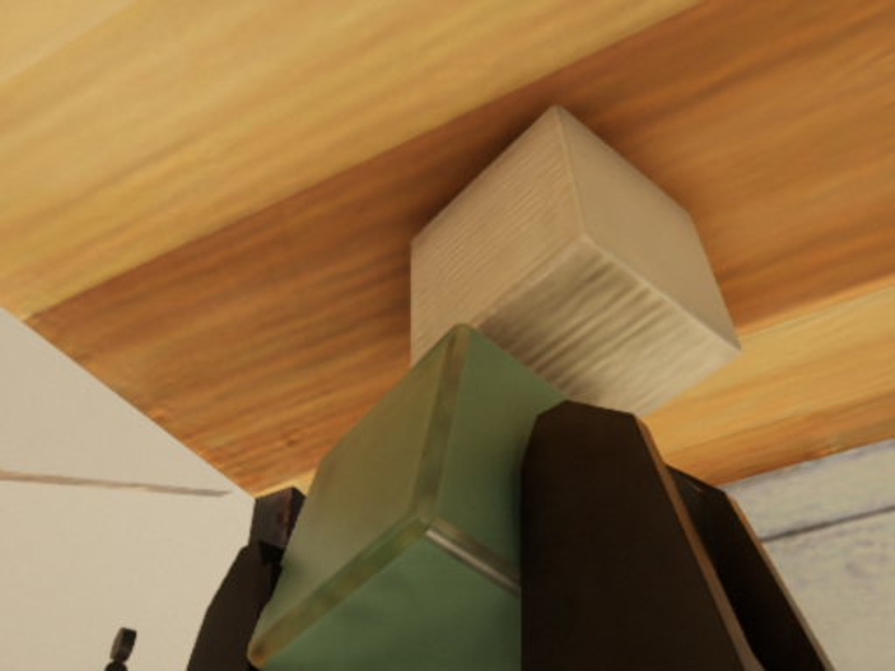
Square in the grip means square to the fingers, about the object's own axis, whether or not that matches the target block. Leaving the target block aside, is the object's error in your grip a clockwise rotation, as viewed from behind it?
No

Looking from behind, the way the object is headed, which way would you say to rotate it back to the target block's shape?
Clockwise.

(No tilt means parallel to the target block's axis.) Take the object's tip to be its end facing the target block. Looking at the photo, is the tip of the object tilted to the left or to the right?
To the right.

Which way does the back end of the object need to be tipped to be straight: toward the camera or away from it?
The back end needs to be tipped away from the camera.

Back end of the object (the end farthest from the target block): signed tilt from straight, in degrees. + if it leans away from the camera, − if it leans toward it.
-13°

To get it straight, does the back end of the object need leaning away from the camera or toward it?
Away from the camera

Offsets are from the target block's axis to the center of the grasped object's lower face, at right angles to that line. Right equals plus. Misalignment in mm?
-12.4 mm

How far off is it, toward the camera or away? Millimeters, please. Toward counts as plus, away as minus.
-2.7 mm

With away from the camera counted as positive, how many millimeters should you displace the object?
-2.7 mm

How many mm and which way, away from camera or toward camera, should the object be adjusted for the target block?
2.7 mm toward the camera.
